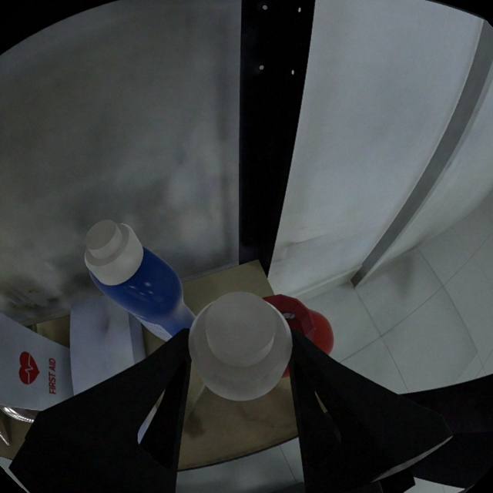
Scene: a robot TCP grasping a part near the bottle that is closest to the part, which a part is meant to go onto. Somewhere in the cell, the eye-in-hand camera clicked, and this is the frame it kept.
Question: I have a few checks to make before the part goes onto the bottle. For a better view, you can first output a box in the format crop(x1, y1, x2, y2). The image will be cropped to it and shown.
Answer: crop(110, 250, 340, 480)
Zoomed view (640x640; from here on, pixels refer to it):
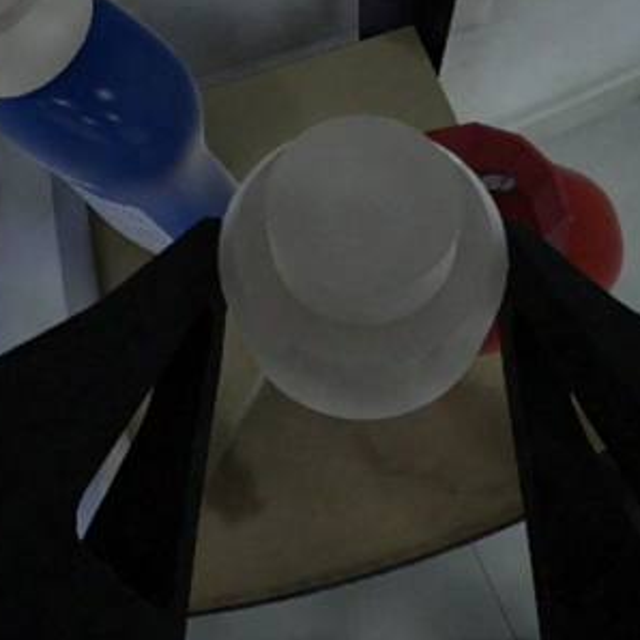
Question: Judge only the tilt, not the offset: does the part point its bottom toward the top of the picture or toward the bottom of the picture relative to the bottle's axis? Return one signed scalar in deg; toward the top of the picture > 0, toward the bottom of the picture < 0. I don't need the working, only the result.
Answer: -13
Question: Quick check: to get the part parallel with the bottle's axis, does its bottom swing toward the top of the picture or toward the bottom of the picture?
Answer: Up
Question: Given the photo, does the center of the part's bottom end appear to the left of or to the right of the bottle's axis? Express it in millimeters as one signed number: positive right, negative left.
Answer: -22.2
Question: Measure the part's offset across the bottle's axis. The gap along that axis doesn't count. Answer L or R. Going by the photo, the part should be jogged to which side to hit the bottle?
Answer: R
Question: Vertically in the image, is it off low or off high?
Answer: Low
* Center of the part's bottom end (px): (362, 289)
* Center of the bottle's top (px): (475, 214)
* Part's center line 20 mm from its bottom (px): (362, 241)
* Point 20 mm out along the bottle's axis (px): (494, 183)
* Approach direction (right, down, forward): [-0.03, 0.58, 0.81]
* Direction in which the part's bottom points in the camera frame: [-0.02, 0.75, 0.67]
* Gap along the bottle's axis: 10.2 mm
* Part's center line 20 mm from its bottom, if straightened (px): (362, 269)
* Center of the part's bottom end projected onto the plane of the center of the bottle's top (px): (362, 296)
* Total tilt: 13°
